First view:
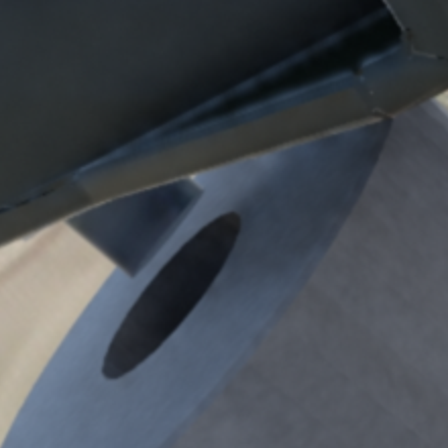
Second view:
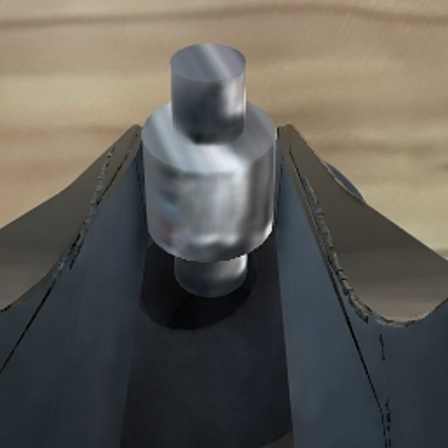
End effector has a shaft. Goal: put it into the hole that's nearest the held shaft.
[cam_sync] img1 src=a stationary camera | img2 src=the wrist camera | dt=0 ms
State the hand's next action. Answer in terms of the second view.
Swing the shaft's rear end 14° to the left and 7° toward the viewer, pivoting on its leading end. Shift the shaft 2.7 mm to the left and 4.4 mm away from the viewer. Then push it straight in.
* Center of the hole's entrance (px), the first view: [170, 294]
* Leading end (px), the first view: [168, 234]
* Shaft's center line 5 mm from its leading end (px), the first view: [133, 205]
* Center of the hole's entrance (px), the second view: [195, 272]
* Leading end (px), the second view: [210, 270]
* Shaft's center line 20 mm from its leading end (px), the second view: [209, 180]
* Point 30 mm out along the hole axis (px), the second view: [155, 164]
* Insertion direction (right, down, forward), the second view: [0.19, 0.77, 0.61]
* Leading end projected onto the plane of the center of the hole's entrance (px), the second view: [215, 284]
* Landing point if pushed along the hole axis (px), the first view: [198, 258]
